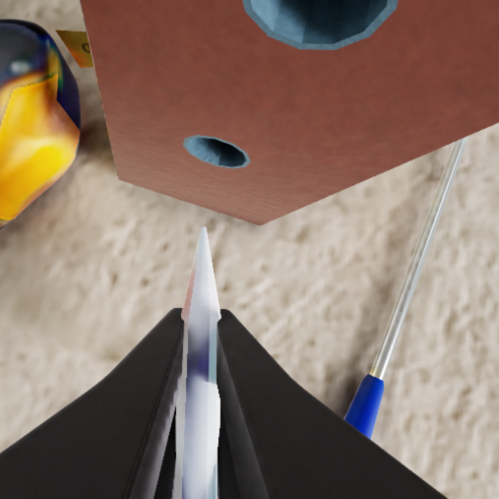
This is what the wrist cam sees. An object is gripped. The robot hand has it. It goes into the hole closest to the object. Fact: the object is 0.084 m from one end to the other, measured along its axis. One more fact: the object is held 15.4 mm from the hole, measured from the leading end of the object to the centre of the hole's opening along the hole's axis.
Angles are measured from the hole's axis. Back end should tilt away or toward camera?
away
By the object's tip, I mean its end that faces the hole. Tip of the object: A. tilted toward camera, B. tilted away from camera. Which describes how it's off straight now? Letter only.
B
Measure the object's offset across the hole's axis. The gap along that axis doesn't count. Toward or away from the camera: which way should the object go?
Toward the camera
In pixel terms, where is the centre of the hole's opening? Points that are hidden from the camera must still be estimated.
(216, 153)
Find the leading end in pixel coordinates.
(203, 227)
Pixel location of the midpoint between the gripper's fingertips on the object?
(199, 333)
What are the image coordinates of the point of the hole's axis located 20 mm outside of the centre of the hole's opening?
(188, 245)
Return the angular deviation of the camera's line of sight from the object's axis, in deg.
72
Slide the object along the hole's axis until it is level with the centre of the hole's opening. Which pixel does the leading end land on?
(223, 158)
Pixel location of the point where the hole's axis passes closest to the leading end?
(195, 223)
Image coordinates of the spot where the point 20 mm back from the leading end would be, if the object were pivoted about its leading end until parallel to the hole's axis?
(174, 326)
